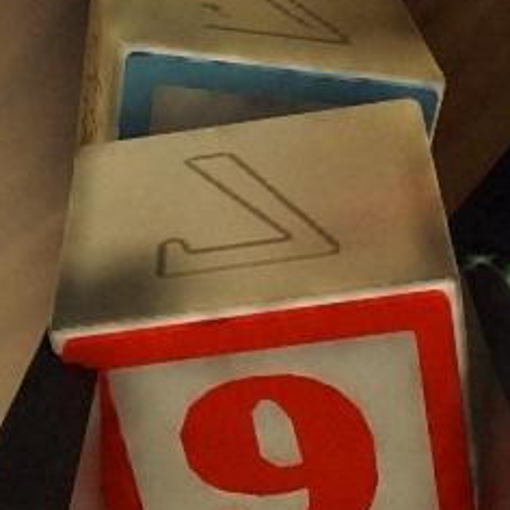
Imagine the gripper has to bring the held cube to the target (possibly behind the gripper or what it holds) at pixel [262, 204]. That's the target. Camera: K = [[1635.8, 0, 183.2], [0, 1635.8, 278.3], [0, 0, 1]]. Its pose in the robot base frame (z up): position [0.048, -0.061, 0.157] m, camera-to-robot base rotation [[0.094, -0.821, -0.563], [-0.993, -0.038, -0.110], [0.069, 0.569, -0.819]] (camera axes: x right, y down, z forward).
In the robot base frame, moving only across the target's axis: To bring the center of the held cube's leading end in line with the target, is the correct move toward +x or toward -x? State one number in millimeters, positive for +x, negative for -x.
+2.5

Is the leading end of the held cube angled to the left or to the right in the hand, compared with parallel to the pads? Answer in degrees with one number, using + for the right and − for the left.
+0.3

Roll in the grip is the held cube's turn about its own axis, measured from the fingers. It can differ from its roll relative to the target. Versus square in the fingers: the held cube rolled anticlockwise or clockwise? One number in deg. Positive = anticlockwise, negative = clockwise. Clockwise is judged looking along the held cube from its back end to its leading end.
+10.0

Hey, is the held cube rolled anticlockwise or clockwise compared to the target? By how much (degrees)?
Anticlockwise, 19.3 degrees

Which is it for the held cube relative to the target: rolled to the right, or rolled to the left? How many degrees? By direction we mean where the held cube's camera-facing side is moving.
Left, 19.3 degrees

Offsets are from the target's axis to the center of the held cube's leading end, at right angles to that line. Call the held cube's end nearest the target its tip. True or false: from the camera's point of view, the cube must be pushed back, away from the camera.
False

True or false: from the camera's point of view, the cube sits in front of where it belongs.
False

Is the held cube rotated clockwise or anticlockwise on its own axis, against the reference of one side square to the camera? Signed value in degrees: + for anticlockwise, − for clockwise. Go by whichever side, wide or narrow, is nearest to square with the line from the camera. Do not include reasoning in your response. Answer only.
+6.8

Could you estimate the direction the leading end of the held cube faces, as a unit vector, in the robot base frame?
[0.01, -0.09, -1.00]

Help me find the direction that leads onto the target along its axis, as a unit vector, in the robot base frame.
[0.00, 0.00, -1.00]
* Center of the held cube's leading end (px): x=272, y=260
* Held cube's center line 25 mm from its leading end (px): x=280, y=443
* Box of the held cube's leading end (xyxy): [75, 89, 452, 409]
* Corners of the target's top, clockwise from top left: x=127, y=53, x=450, y=87, x=382, y=337, x=89, y=313
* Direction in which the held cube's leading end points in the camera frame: [0.02, -0.57, 0.82]
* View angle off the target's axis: 32.9 degrees
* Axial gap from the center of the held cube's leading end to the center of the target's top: 5.5 mm
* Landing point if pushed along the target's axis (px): x=265, y=227
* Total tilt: 5.1 degrees
